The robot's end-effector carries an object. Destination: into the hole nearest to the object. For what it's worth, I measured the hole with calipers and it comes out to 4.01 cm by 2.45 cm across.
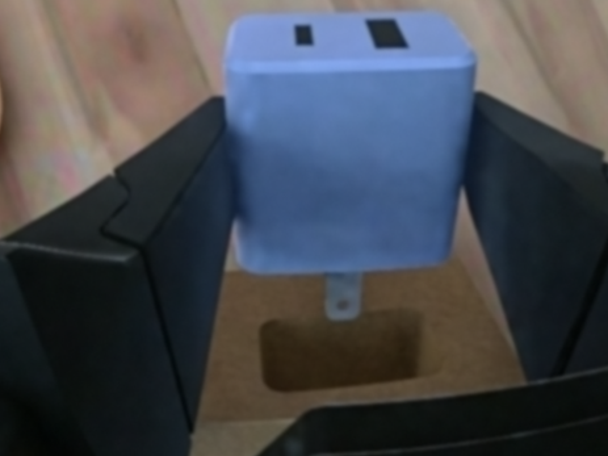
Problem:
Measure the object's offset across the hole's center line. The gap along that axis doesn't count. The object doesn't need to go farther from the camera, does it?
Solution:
Yes, it does.

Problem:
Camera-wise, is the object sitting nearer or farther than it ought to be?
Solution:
nearer

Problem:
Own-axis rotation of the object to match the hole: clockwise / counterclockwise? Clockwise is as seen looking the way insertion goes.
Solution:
counterclockwise

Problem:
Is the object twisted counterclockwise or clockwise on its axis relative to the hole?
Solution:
clockwise

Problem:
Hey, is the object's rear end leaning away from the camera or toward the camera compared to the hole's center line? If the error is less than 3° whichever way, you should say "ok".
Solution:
toward

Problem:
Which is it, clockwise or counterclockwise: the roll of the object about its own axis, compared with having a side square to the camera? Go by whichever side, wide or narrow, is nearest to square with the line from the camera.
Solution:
counterclockwise

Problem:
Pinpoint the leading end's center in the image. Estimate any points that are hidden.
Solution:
[339, 294]

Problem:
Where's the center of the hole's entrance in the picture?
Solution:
[349, 348]

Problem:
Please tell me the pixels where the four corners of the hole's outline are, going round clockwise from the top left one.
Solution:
[256, 320], [420, 305], [450, 372], [263, 394]

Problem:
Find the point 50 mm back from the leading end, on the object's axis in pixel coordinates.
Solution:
[347, 70]

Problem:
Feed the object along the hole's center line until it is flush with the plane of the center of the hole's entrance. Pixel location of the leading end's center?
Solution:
[336, 364]
